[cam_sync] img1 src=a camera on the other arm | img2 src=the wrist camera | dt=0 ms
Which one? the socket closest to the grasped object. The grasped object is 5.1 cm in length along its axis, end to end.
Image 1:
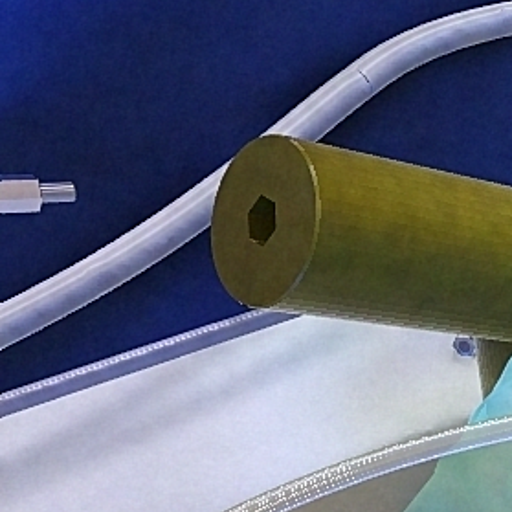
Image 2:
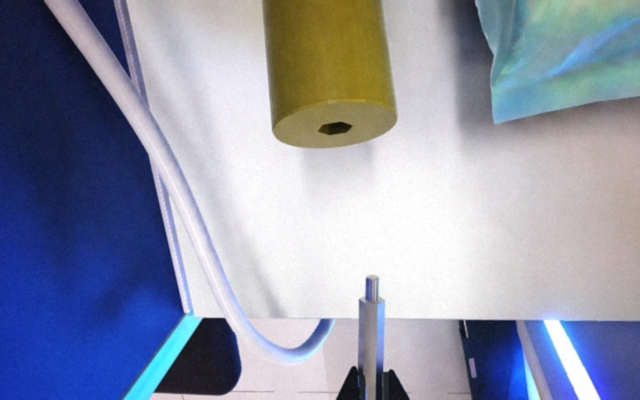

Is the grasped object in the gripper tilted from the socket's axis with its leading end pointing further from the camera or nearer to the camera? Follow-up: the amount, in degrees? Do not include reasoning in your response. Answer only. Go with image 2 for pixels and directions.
16° nearer
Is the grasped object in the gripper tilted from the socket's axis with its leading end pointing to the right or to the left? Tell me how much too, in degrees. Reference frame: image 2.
7° right
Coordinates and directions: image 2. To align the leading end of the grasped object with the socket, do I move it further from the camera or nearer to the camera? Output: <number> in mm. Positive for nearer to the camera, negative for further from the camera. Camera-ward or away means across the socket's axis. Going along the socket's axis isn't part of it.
-1
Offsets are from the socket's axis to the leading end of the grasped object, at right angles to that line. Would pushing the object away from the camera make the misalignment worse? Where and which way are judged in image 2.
No
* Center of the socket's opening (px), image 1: (262, 220)
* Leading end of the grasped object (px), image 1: (73, 191)
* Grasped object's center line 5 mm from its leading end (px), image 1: (36, 192)
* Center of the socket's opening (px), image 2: (335, 128)
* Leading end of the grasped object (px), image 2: (372, 276)
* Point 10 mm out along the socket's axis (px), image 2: (339, 170)
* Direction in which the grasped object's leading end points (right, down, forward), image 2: [0.01, -0.99, -0.11]
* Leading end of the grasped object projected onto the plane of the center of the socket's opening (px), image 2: (354, 125)
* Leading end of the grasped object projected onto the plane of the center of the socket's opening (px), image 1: (277, 227)
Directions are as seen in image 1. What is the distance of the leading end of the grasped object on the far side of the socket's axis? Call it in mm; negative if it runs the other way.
-5
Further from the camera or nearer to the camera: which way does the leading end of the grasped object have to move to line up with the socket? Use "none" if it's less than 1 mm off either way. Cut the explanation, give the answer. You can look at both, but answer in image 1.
Further
